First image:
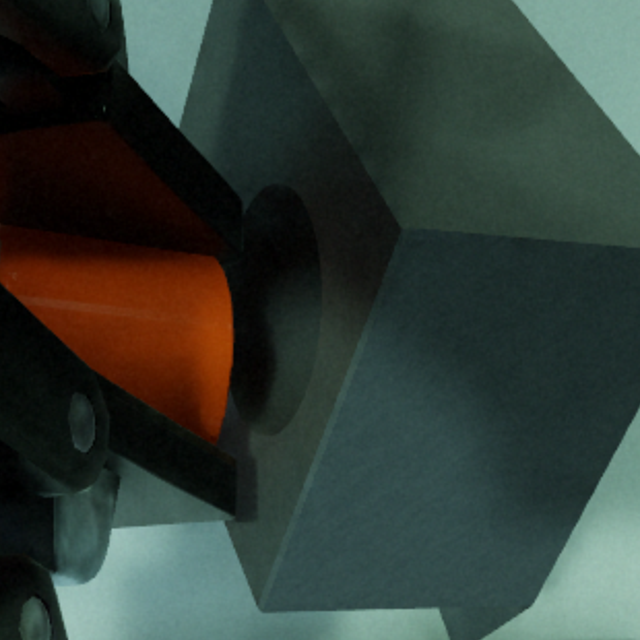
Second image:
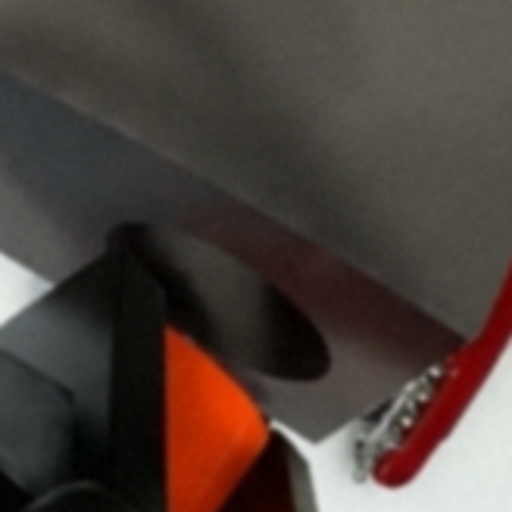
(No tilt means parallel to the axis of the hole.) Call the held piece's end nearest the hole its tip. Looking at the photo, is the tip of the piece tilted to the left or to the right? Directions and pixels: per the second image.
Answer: To the right.
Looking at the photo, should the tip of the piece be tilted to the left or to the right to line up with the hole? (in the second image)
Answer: To the left.
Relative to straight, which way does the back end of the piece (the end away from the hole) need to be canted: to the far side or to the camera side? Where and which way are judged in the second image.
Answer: Far side
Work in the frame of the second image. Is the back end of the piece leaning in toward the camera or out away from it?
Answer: toward
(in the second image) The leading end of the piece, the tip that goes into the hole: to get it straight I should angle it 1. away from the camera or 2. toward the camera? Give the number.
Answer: 2
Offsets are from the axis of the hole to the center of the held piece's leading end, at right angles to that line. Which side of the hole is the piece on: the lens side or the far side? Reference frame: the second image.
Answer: the far side
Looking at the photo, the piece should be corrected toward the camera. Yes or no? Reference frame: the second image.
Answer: Yes
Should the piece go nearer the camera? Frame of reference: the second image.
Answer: Yes
